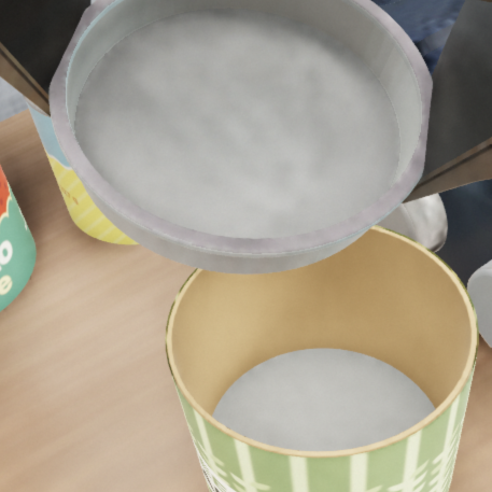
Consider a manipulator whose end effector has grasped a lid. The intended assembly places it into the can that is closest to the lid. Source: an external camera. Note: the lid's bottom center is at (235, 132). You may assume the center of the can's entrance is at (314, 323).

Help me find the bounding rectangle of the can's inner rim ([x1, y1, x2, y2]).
[172, 223, 470, 450]
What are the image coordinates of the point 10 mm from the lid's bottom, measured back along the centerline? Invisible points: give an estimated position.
(243, 91)
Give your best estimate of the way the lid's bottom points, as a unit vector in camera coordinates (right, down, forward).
[-0.02, 0.44, 0.90]
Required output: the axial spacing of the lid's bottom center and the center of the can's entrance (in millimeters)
42 mm
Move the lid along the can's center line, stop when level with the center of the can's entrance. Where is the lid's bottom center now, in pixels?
(256, 289)
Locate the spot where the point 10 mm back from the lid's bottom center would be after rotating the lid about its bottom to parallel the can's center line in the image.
(229, 82)
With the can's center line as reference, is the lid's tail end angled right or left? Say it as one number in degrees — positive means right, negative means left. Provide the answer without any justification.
13
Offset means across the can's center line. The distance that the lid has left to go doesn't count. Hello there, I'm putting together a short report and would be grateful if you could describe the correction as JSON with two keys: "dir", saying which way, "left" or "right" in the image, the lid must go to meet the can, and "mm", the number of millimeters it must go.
{"dir": "right", "mm": 11}
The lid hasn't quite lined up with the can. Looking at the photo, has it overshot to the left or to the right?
It has overshot to the left.
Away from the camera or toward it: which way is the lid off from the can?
away
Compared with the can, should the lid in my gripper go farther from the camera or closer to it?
It should go closer to the camera.
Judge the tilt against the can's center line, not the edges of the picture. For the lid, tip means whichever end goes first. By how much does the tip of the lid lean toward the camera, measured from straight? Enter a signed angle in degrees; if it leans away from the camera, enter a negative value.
-14°
